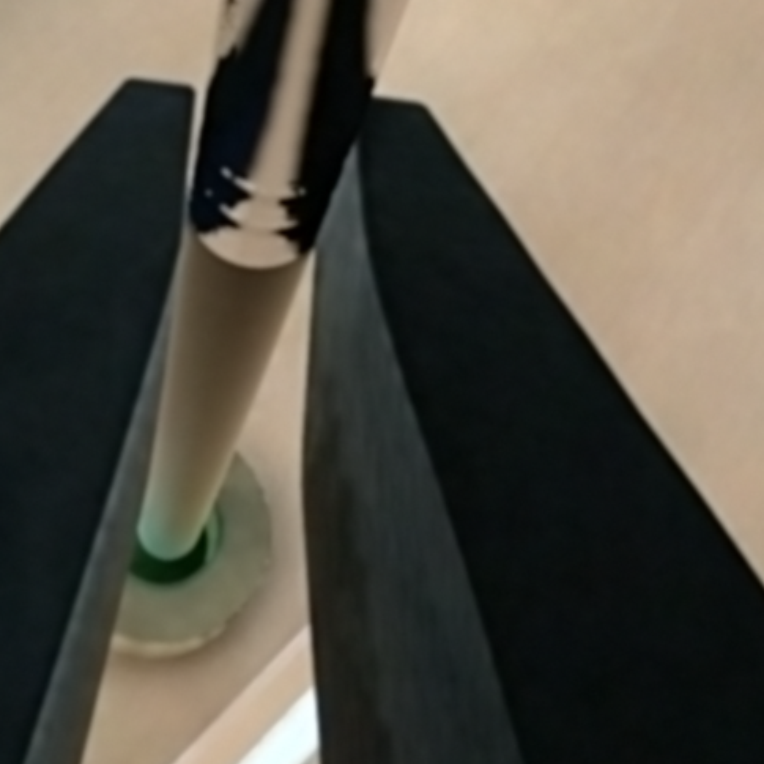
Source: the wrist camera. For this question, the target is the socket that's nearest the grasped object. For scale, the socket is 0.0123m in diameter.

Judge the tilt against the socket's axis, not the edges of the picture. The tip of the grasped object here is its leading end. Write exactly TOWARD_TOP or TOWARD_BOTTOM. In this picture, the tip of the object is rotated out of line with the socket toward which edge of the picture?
TOWARD_BOTTOM
